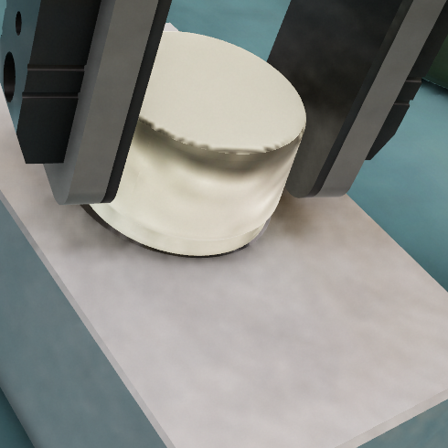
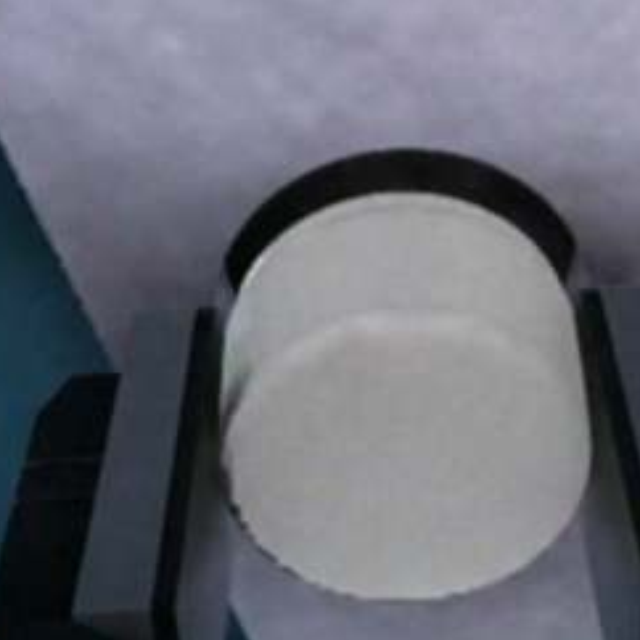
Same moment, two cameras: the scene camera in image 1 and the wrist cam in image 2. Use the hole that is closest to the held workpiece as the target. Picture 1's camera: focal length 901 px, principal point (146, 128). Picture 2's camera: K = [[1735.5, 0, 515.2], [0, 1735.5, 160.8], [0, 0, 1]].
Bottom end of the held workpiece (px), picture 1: (172, 185)
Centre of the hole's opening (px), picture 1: (169, 179)
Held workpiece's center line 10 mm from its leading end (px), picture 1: (189, 134)
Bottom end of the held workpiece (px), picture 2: (401, 333)
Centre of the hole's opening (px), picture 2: (404, 310)
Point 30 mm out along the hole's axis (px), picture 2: (416, 543)
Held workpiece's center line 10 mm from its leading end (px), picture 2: (404, 402)
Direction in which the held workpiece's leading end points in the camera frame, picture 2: [-0.08, -0.50, 0.86]
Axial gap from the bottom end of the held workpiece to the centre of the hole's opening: 1 mm
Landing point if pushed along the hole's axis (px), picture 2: (401, 329)
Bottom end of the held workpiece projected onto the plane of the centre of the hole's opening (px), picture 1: (171, 188)
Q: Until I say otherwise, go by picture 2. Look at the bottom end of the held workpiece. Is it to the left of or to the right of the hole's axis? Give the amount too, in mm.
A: 0 mm
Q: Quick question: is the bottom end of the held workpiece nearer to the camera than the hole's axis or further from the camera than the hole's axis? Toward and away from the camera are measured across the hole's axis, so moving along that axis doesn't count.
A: Further
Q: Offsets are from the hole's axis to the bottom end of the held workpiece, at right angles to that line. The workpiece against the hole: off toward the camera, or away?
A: away
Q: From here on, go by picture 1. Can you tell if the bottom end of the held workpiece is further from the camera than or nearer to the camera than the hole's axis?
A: Nearer
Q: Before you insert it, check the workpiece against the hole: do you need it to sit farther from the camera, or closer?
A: Farther
